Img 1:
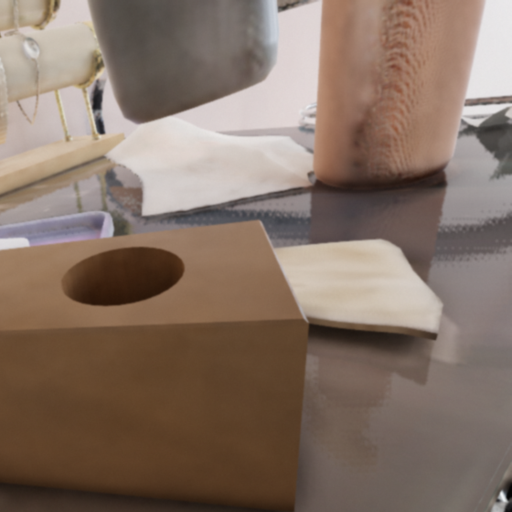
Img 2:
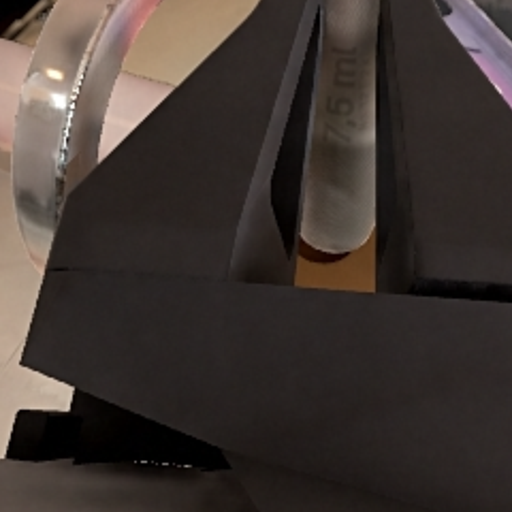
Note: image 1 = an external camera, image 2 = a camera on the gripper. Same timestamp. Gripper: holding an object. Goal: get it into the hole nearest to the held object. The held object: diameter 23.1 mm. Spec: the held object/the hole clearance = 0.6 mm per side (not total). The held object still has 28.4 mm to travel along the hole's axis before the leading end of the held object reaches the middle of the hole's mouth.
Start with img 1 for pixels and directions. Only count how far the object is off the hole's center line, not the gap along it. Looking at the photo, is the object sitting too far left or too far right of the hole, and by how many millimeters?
Too far right, 15.5 mm

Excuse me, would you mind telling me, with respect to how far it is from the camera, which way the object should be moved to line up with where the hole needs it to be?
Farther from the camera

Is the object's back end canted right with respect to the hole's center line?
no

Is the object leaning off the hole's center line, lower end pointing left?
no

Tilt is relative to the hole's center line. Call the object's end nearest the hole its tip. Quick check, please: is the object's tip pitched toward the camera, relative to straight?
Yes

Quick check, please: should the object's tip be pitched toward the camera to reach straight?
No
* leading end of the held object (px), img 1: (196, 102)
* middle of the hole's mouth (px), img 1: (120, 273)
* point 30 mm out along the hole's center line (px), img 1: (93, 112)
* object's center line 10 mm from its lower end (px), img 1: (182, 28)
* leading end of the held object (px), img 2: (334, 227)
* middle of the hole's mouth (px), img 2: (323, 232)
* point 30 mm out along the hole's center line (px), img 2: (324, 179)
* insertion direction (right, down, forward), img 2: [0.01, 0.61, 0.79]
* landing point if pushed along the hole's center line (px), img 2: (331, 273)
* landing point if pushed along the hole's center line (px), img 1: (206, 272)
